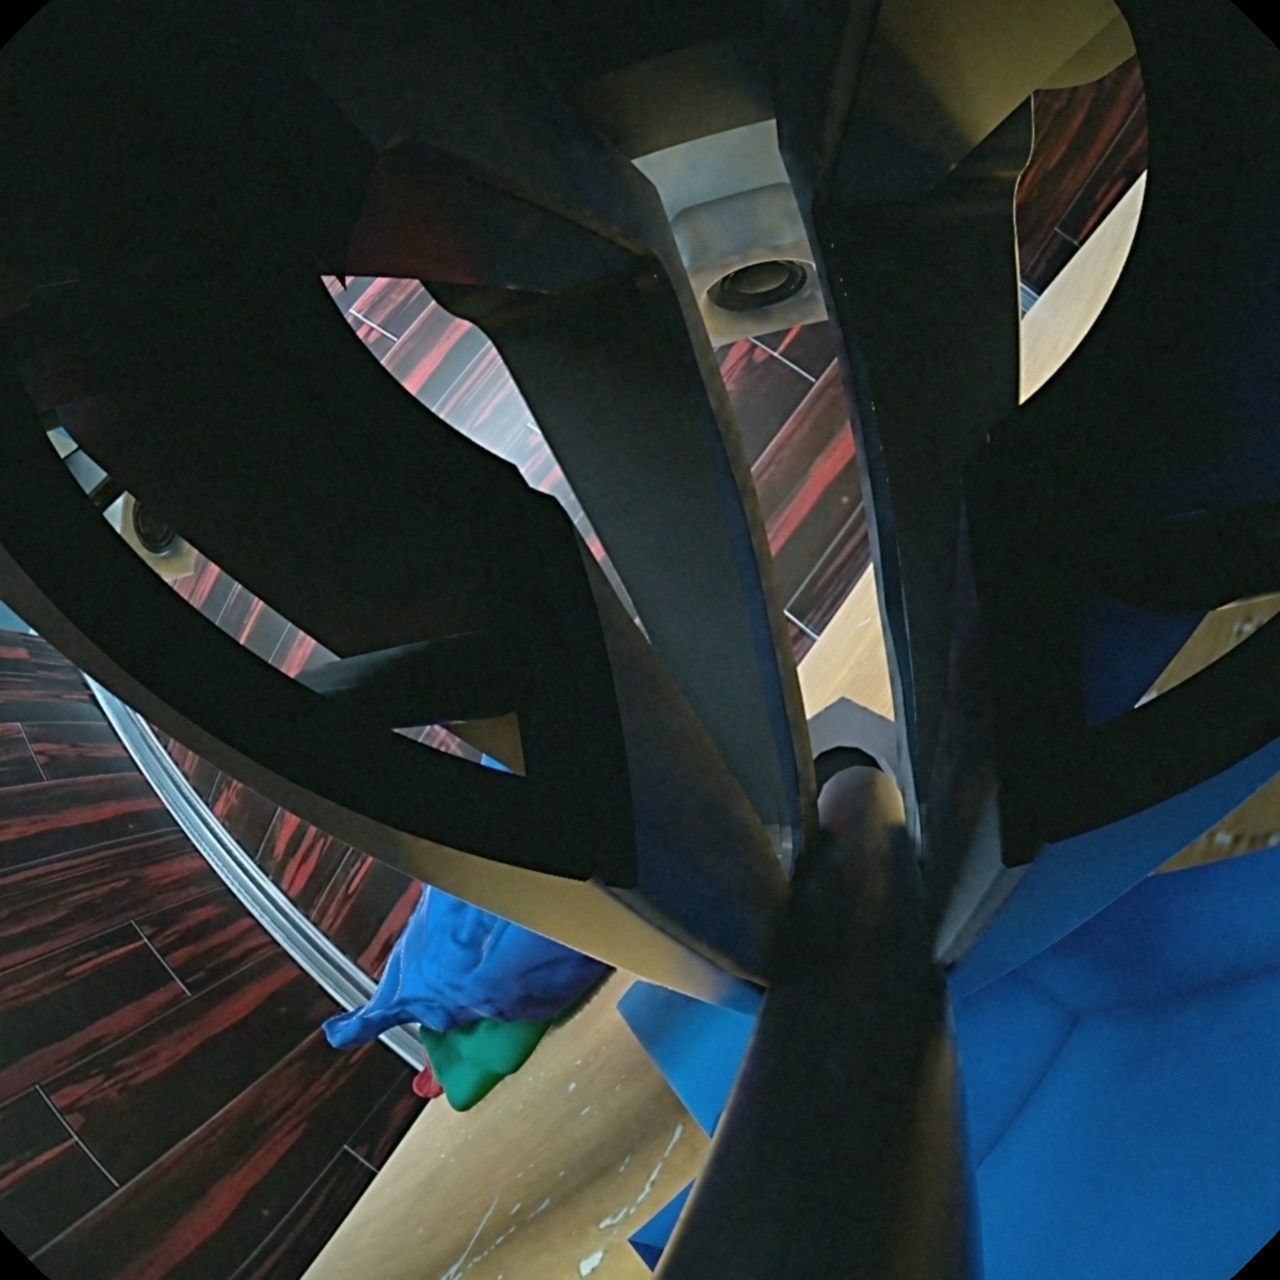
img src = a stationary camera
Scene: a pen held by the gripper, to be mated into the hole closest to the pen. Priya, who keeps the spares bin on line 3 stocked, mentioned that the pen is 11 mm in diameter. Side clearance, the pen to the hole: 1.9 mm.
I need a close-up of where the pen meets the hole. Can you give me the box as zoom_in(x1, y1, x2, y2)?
zoom_in(730, 710, 980, 960)
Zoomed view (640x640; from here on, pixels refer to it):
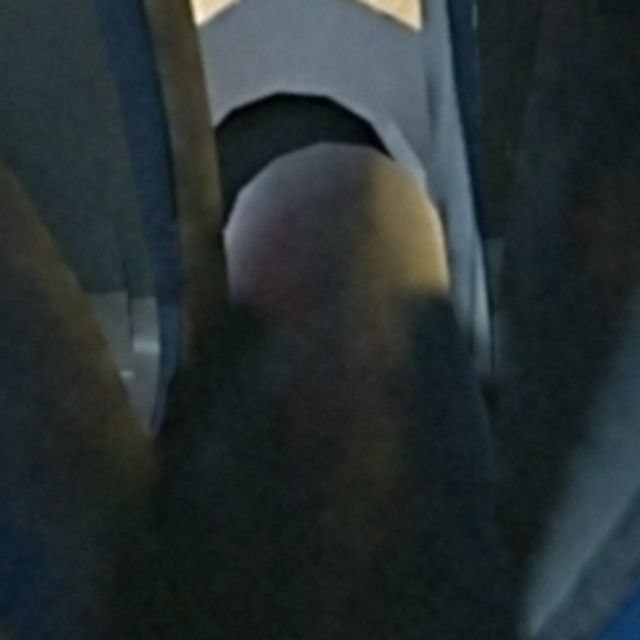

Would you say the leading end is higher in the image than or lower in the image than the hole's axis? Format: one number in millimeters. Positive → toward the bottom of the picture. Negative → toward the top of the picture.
1

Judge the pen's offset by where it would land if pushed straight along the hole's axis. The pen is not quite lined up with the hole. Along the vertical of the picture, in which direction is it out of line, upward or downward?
Downward

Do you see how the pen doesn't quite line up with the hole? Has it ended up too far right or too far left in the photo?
It's ended up too far right.

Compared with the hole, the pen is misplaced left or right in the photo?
Right

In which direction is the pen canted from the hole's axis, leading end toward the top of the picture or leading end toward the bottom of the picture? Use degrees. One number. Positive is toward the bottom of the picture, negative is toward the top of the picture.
-11

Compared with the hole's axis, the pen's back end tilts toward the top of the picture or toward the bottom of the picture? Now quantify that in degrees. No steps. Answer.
Down, 11°

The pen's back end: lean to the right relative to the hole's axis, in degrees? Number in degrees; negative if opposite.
-4

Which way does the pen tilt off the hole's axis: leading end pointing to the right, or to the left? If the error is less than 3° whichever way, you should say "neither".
Right

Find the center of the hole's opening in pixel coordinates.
[301, 218]

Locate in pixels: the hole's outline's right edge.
[430, 212]

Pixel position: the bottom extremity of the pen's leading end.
[331, 346]

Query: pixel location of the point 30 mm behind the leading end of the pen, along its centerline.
[331, 496]

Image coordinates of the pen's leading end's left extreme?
[223, 245]

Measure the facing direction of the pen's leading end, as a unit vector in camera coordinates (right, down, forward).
[0.34, 0.00, 0.94]

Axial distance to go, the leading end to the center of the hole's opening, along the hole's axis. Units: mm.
Hard to tell from nearly end-on: roughly 5 to 16 mm. A look from the side would settle it.

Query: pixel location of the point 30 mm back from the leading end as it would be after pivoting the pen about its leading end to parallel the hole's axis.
[411, 321]

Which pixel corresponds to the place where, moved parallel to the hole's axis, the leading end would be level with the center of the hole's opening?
[318, 230]
